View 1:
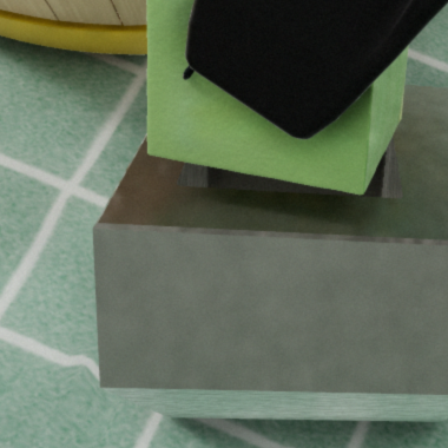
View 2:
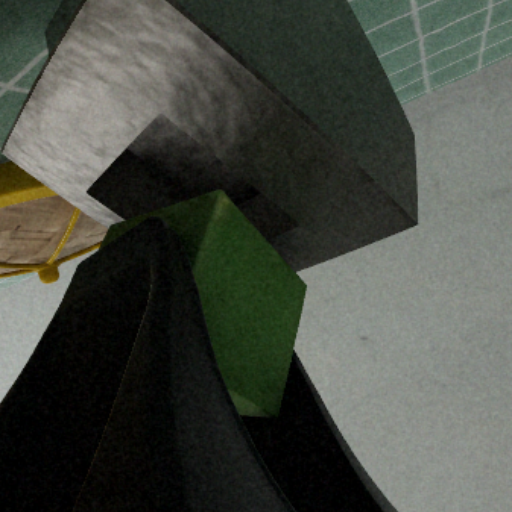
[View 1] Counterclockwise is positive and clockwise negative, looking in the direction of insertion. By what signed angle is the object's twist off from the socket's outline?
-14°
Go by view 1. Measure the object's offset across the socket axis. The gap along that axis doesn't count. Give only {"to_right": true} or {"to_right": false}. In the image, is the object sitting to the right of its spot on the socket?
{"to_right": false}
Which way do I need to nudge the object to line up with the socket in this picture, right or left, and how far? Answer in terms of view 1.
Right, 2 mm
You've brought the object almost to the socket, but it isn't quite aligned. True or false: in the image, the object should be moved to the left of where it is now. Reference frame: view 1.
False
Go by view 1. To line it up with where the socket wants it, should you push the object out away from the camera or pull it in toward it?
Push out
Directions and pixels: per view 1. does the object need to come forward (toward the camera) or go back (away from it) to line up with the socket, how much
back, 10 mm
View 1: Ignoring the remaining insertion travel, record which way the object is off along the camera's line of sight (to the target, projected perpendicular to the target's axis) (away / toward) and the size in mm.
Toward, 10 mm
